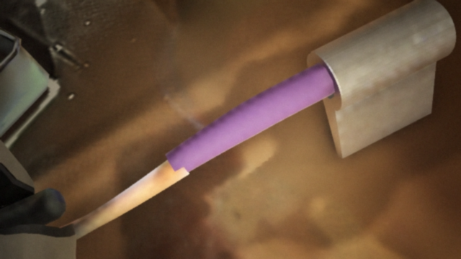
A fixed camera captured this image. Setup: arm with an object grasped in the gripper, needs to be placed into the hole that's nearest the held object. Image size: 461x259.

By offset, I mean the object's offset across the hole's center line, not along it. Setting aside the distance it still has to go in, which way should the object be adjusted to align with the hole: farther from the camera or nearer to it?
Farther
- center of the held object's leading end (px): [325, 78]
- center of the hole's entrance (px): [323, 82]
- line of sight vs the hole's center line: 71°
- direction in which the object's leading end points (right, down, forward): [0.89, -0.46, 0.03]

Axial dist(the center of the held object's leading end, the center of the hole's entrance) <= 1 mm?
yes
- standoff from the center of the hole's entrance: 0.7 mm
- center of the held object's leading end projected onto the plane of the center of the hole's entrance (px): [326, 78]
